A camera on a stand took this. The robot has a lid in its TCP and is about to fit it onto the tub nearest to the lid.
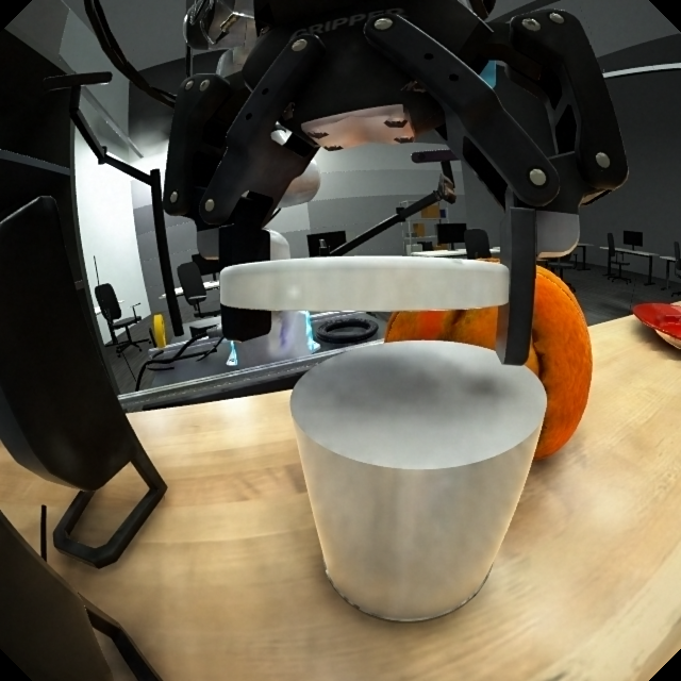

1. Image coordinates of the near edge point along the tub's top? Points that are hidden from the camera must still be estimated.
[433, 470]
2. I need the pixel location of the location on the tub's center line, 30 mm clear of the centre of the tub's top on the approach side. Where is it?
[416, 276]
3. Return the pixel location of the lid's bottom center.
[364, 294]
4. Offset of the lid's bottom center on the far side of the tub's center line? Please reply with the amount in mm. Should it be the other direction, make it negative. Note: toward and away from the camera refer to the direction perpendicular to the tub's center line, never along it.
7.1
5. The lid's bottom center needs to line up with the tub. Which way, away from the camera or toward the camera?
Toward
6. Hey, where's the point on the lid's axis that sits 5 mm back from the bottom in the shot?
[364, 277]
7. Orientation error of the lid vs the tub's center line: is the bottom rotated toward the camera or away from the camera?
Toward
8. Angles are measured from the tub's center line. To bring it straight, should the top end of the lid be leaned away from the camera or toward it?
Lean it 7 degrees toward the camera.
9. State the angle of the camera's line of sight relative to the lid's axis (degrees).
86°
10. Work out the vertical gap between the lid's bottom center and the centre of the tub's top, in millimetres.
24.6 mm
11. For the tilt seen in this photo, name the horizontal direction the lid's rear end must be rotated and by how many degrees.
Left, 3°
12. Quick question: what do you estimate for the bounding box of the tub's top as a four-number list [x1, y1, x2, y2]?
[289, 339, 546, 468]
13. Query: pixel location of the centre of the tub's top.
[418, 382]
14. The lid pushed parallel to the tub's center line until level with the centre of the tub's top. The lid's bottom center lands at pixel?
[370, 373]
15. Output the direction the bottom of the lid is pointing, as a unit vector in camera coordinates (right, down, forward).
[0.02, 0.98, 0.21]
